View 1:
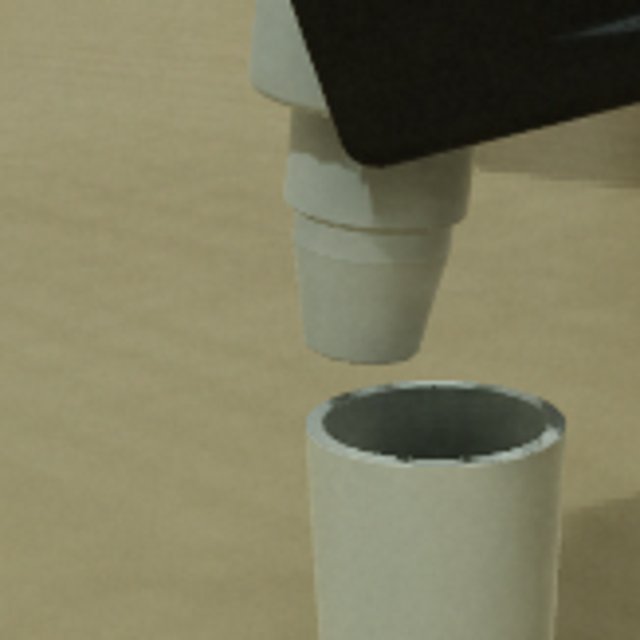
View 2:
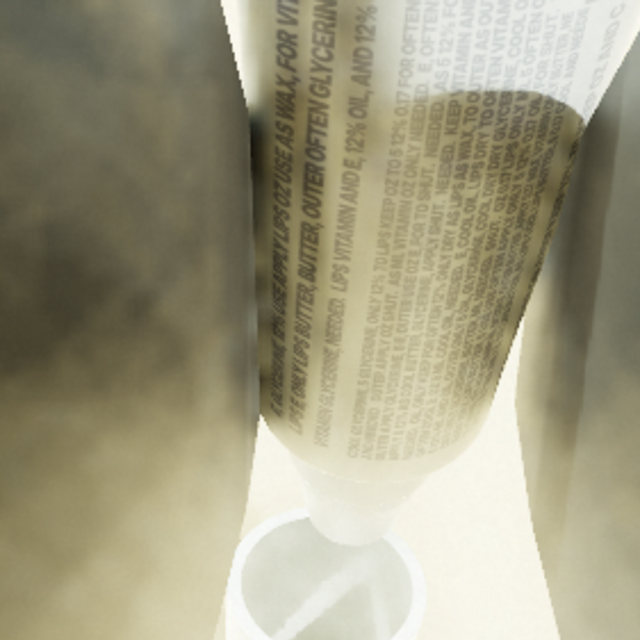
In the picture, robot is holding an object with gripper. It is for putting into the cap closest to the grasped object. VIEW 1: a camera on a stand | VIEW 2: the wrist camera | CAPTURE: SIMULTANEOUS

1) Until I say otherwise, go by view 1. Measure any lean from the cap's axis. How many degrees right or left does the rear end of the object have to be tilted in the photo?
6° left.
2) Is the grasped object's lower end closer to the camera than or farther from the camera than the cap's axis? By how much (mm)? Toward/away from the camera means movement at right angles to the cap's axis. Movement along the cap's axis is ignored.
Farther, 2 mm
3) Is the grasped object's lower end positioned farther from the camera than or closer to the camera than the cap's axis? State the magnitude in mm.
Farther, 2 mm
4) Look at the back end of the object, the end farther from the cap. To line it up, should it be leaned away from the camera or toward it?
Away
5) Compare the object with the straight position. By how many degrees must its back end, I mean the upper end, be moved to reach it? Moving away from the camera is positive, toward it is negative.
+2°
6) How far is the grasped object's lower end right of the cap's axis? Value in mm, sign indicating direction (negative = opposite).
-4
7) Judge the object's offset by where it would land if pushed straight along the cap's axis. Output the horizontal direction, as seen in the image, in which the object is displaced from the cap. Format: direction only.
left
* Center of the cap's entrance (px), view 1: (434, 421)
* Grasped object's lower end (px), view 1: (360, 352)
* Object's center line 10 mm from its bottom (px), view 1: (376, 188)
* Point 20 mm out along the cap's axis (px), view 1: (432, 81)
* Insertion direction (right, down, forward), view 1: [0.06, 0.95, 0.31]
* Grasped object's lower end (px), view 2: (351, 509)
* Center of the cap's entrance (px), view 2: (327, 585)
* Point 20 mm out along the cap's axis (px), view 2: (360, 406)
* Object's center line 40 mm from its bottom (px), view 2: (423, 105)
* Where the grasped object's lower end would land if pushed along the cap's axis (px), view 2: (345, 539)
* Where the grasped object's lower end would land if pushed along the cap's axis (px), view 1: (360, 413)
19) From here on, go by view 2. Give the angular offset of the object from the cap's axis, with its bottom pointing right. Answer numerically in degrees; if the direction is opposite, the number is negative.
1
